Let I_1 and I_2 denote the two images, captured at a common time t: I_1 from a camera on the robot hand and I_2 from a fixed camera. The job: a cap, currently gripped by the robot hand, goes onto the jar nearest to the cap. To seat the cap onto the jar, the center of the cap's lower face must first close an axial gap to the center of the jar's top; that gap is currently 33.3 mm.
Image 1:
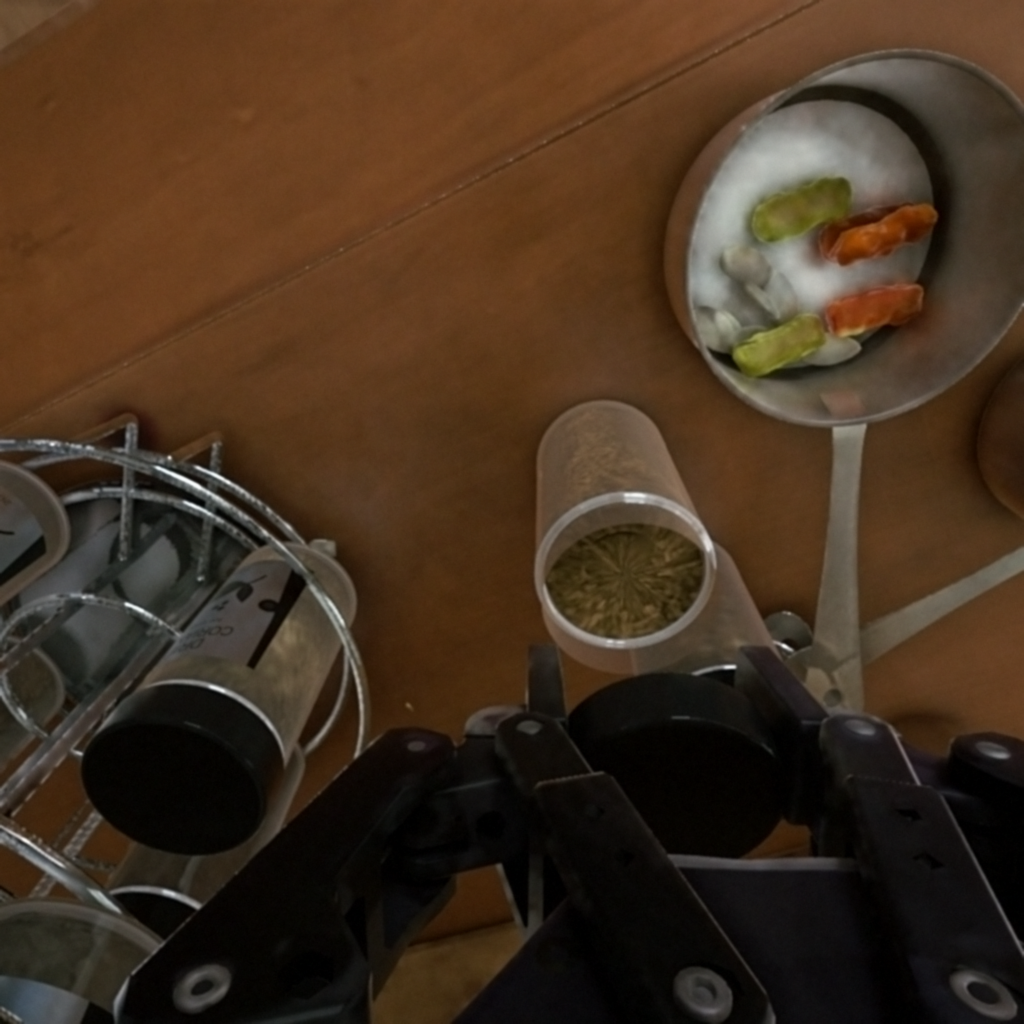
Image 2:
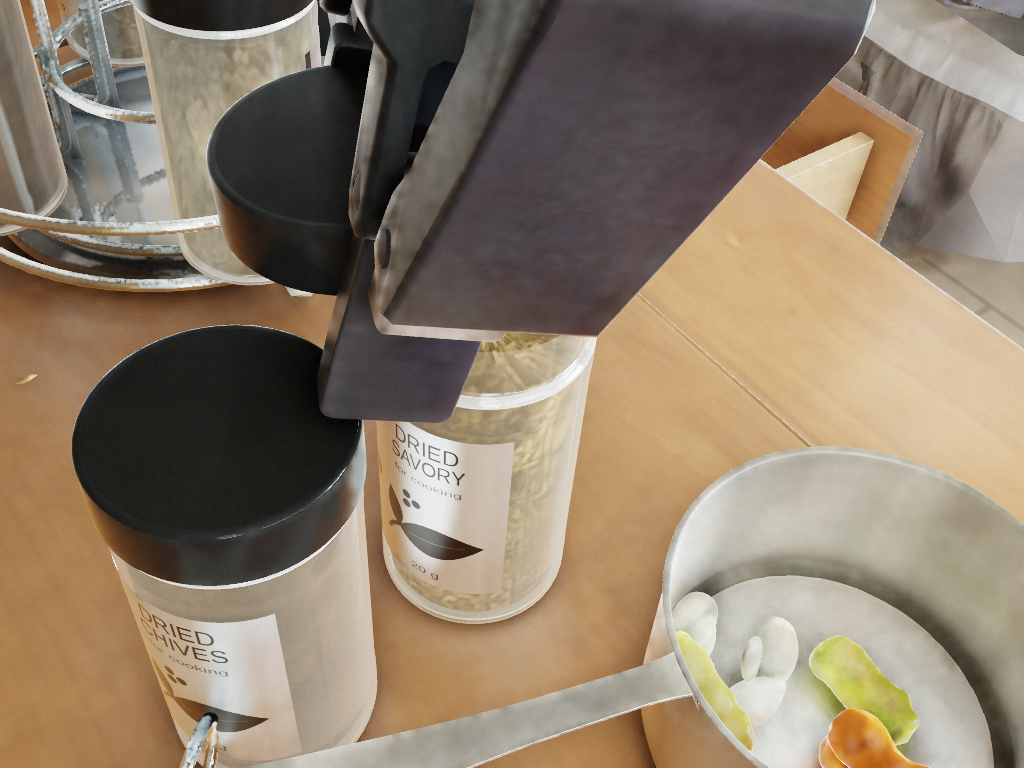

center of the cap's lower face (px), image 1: [661, 754]
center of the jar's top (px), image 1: [625, 577]
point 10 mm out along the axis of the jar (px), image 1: [630, 600]
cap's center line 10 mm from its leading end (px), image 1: [668, 793]
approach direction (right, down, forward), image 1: [0.04, -0.43, 0.90]
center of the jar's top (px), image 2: [484, 317]
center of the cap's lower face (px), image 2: [360, 203]
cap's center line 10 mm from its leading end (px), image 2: [354, 151]
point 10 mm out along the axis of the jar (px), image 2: [486, 278]
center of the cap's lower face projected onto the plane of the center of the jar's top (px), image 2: [369, 348]
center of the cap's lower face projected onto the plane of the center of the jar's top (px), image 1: [640, 655]
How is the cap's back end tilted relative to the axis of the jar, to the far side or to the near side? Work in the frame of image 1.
far side
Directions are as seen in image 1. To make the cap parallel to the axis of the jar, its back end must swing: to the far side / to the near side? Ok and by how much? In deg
2° to the near side
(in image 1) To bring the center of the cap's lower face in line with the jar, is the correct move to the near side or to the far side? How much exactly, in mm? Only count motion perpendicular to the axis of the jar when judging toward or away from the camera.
23.2 mm to the near side
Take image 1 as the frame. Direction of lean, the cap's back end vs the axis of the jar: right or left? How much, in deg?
1° left
